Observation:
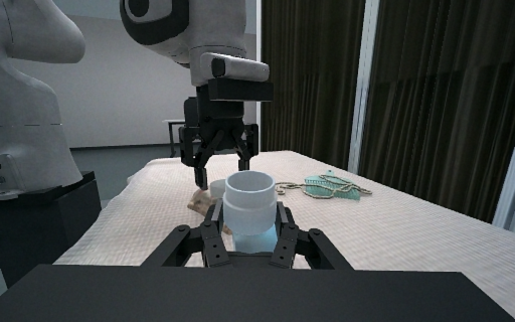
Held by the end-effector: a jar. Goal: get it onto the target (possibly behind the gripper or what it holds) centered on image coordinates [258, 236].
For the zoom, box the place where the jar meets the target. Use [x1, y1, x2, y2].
[180, 140, 350, 310]
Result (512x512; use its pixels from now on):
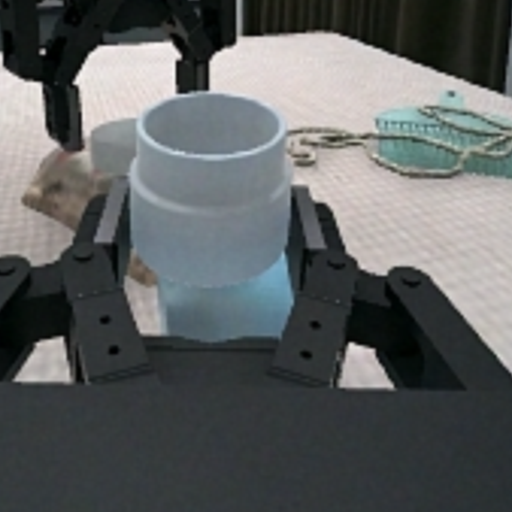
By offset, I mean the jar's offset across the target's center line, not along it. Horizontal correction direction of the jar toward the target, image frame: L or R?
R
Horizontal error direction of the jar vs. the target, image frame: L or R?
L
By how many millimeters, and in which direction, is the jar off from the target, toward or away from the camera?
12 mm toward the camera
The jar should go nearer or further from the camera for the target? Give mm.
Further, 12 mm.
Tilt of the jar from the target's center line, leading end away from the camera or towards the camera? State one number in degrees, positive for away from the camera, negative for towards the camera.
8
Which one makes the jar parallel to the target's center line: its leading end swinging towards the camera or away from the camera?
Towards
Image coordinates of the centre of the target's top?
x=234, y=290
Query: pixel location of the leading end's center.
x=209, y=235
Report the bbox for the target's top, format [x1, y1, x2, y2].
[157, 248, 326, 345]
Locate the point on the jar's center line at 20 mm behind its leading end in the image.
x=210, y=181
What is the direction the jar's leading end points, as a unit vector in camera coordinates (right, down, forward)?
[-0.03, 0.93, 0.36]
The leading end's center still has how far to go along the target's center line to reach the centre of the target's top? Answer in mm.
28 mm
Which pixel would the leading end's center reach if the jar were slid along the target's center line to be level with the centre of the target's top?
x=211, y=312
